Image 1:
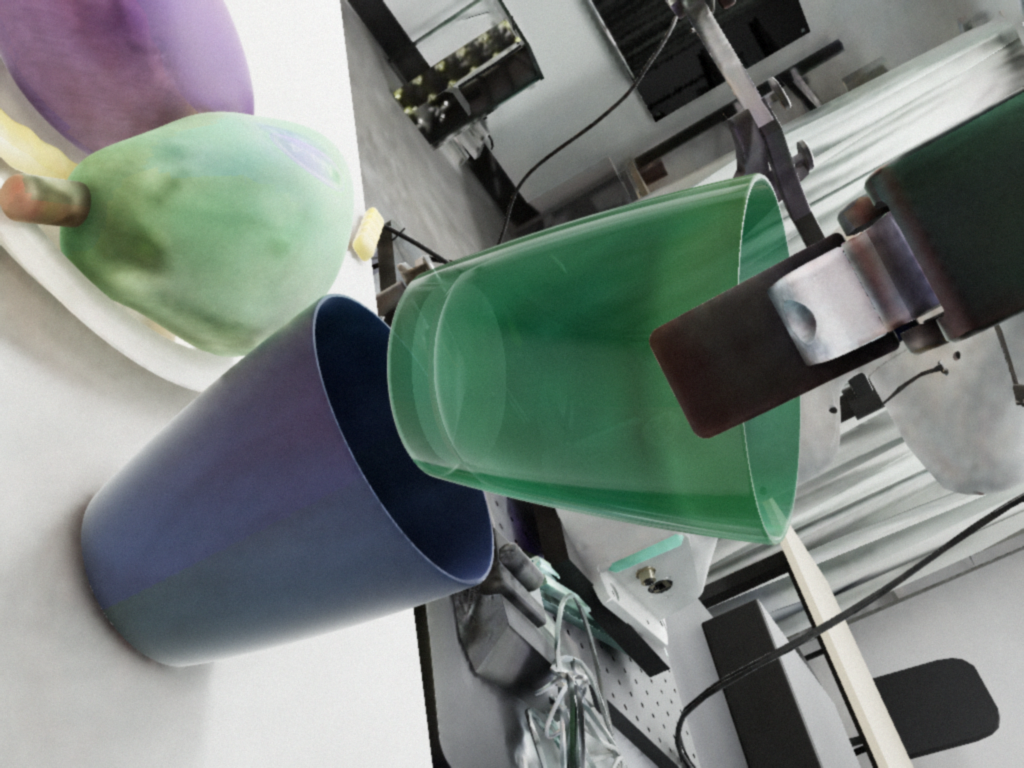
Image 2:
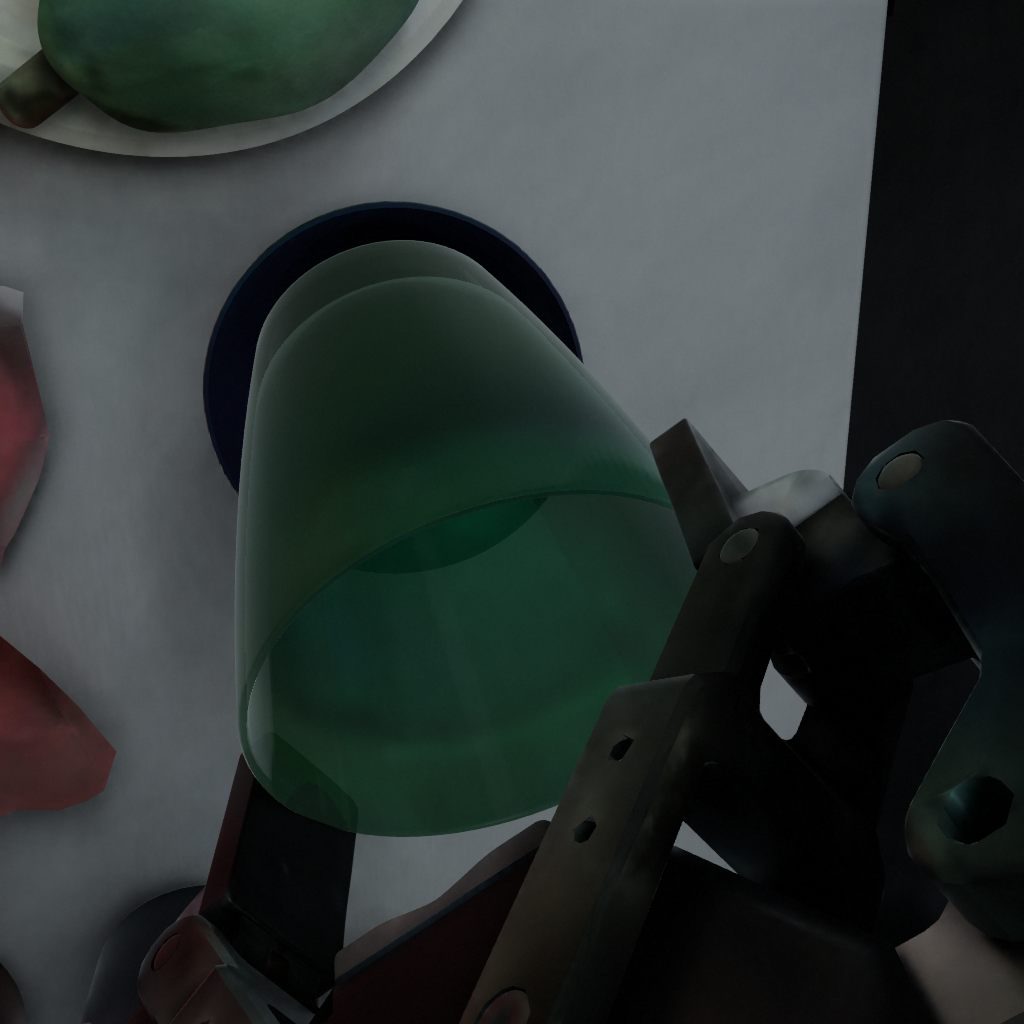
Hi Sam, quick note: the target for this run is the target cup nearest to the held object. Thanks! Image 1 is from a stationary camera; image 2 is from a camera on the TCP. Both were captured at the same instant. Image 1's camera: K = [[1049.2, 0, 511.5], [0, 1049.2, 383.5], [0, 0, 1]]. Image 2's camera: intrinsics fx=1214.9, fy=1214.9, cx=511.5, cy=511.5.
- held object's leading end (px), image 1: (436, 374)
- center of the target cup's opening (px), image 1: (407, 436)
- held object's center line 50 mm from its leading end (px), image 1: (632, 365)
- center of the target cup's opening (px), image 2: (398, 396)
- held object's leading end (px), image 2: (386, 352)
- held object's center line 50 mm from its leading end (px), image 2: (456, 530)
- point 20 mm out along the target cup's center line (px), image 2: (405, 422)
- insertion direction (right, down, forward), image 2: [-0.15, -0.34, 0.93]
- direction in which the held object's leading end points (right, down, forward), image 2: [-0.30, -0.68, 0.67]
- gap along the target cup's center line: 12 mm
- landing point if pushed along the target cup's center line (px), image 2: (383, 339)
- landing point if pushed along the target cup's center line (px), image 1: (397, 395)

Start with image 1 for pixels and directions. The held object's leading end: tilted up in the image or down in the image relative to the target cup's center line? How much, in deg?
up, 23°

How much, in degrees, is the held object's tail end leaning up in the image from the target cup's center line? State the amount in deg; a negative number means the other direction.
-23

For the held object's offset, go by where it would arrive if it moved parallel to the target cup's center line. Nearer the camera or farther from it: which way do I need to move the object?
Nearer the camera.

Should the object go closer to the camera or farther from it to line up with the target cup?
Closer

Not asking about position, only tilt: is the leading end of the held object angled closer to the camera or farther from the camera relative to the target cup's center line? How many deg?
farther, 12°

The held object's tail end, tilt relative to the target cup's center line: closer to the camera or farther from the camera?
closer

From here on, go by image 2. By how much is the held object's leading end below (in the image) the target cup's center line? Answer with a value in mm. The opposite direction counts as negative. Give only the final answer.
-12

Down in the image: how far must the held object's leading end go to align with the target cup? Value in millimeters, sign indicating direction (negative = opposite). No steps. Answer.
12
